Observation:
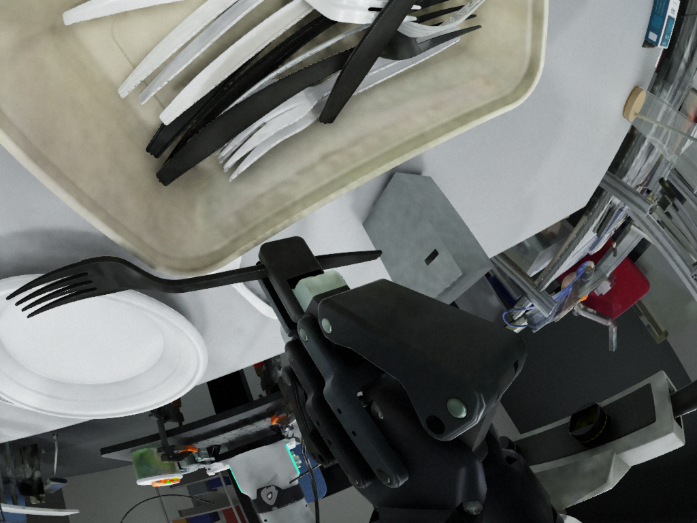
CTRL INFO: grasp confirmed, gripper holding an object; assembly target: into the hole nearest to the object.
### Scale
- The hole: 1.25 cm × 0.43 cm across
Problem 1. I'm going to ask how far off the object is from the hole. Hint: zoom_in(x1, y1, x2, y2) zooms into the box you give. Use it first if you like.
zoom_in(300, 150, 480, 330)
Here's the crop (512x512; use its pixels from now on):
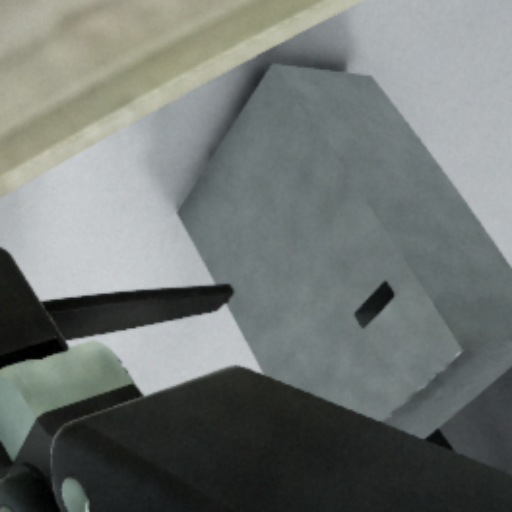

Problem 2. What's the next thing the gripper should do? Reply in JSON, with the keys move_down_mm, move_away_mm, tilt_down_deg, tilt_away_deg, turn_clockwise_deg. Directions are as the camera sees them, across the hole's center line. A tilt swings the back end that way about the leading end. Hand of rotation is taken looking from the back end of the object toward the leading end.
{"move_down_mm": 5.2, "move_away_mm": -5.8, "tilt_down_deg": -2, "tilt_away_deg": 0, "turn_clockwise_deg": -6}

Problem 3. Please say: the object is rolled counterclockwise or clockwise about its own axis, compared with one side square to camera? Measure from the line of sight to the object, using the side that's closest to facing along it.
Counterclockwise
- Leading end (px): (227, 297)
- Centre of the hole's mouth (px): (374, 305)
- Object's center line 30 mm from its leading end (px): (93, 318)
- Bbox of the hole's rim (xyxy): [353, 279, 396, 330]
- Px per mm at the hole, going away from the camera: 3.5
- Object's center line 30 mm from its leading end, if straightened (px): (92, 312)
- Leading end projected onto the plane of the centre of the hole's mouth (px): (351, 283)
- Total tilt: 2°
